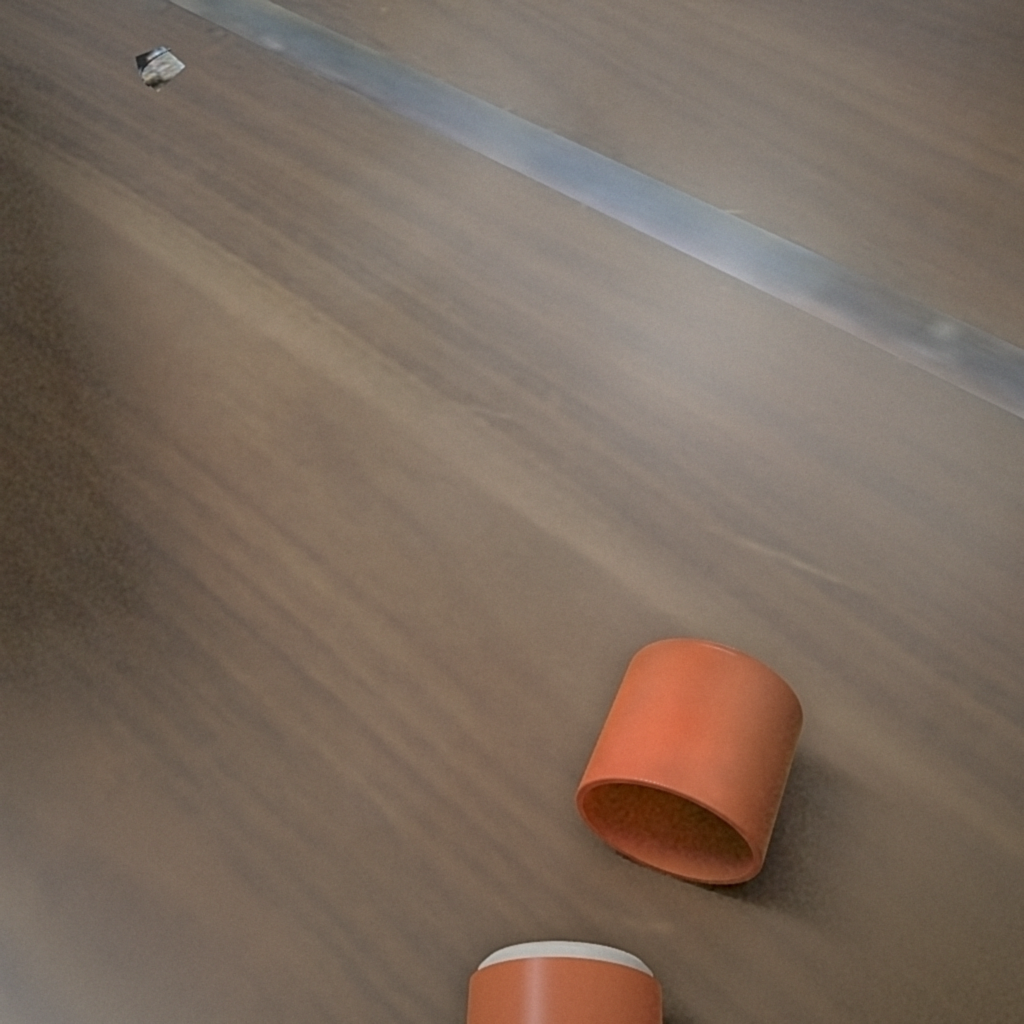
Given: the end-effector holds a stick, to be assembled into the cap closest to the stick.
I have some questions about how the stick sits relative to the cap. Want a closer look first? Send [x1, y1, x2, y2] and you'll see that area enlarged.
[390, 624, 790, 1024]
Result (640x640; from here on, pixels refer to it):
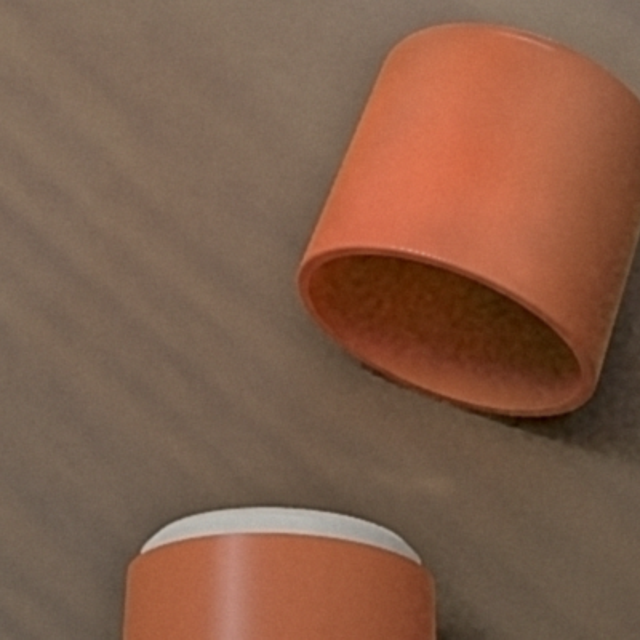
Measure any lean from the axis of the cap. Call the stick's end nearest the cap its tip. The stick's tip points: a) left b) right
a
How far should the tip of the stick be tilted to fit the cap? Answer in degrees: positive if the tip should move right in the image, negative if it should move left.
+20°
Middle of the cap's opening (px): [441, 335]
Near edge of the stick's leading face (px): [294, 504]
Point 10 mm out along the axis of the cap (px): [405, 439]
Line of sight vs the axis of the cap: 66°
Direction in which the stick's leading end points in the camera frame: [0.05, -0.79, 0.61]
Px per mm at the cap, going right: 11.7
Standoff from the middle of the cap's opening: 22.6 mm
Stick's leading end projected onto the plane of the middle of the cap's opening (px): [371, 308]
